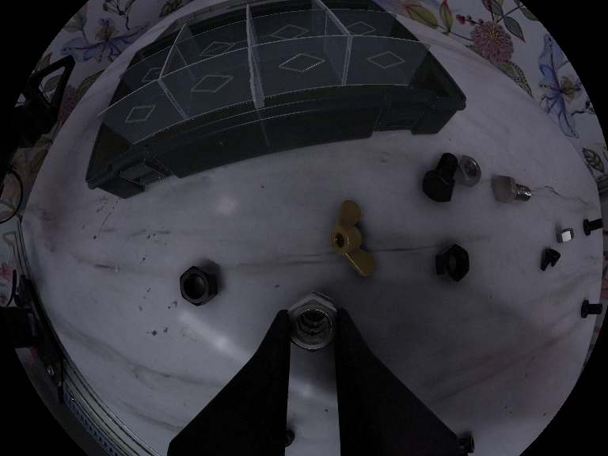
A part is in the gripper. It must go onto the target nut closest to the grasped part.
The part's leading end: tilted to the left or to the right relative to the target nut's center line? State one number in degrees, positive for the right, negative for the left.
-1
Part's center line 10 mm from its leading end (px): (312, 326)
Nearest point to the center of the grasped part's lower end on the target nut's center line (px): (312, 321)
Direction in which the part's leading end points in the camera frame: [0.02, 0.16, 0.99]
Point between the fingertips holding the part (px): (312, 320)
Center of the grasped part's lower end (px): (312, 320)
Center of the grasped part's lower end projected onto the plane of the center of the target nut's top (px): (312, 319)
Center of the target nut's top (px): (312, 320)
